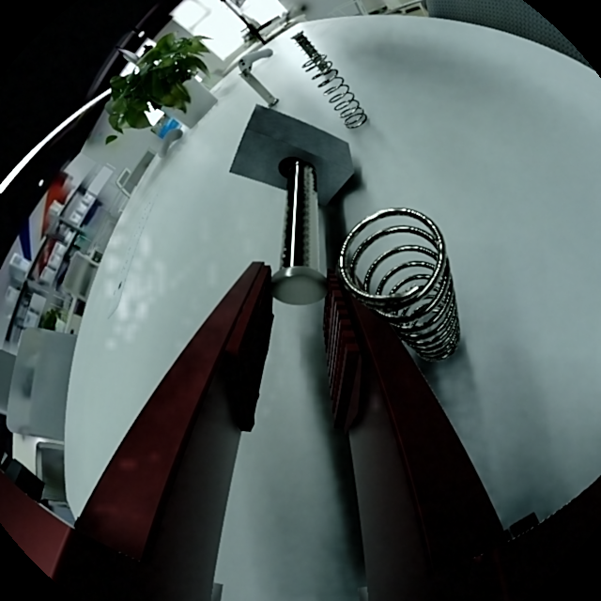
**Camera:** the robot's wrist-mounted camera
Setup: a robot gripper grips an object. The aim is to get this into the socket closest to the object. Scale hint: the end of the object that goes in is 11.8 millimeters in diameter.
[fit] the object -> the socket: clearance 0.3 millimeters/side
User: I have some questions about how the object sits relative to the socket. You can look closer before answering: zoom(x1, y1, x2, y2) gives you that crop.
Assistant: zoom(250, 130, 380, 260)
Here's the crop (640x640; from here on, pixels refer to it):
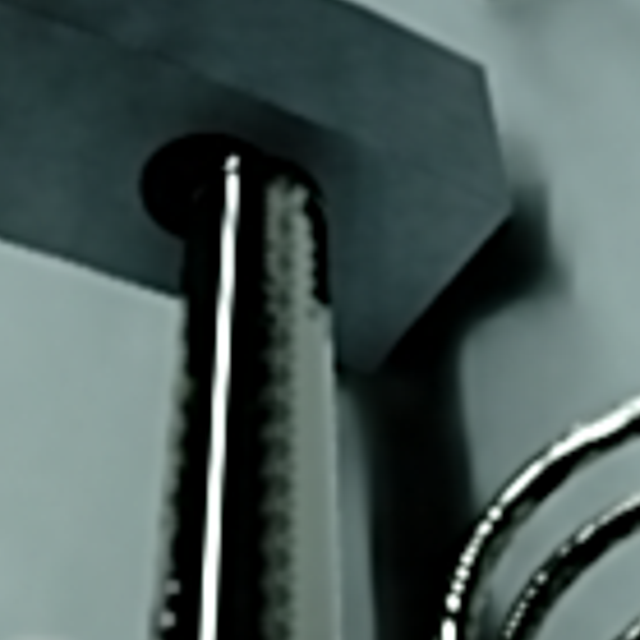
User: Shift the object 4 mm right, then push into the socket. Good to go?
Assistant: Not yet. That move goes the wrong way. Tilt the object's rear end 4.7° farther from the camera, pivoting on its leading end. Shift the object 4 mm left. Then push it straight in.
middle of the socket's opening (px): [210, 190]
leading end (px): [257, 208]
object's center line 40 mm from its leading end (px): [246, 541]
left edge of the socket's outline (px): [139, 186]
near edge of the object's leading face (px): [262, 152]
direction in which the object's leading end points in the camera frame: [0.02, -0.88, 0.48]
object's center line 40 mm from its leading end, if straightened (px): [238, 572]
